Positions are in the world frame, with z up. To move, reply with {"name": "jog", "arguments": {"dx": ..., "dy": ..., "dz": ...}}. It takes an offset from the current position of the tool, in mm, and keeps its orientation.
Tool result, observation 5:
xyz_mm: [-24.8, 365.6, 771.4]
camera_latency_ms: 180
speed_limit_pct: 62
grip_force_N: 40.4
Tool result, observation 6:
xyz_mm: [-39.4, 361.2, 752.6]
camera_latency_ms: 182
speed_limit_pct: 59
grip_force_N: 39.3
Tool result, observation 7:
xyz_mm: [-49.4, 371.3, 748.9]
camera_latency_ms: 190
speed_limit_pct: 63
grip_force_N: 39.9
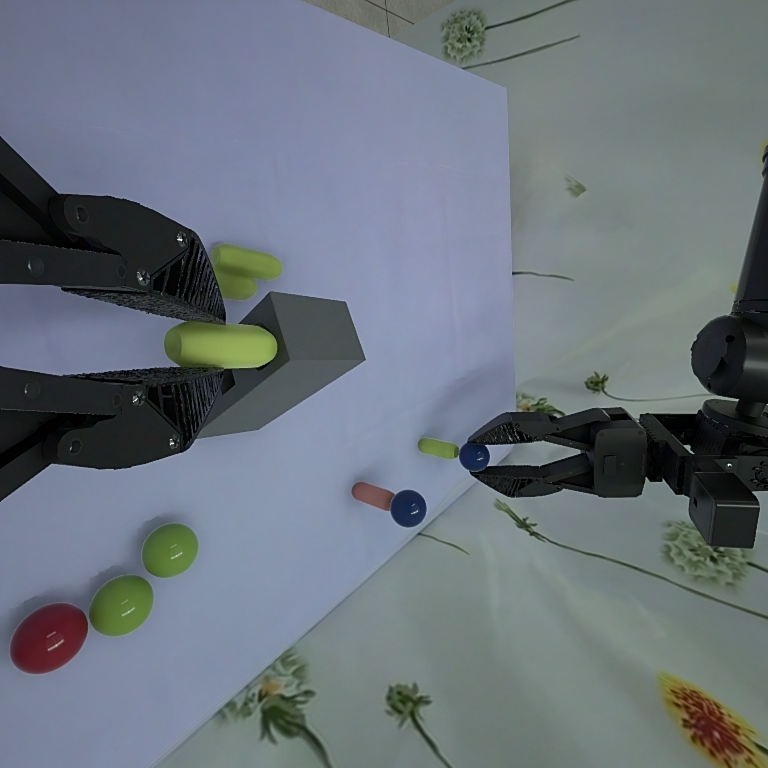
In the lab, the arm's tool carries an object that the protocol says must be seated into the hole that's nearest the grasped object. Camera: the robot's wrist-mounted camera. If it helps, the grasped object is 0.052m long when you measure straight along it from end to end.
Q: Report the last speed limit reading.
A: 63%

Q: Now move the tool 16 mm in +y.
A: {"name": "jog", "arguments": {"dx": 0.0, "dy": 16.0, "dz": 0.0}}
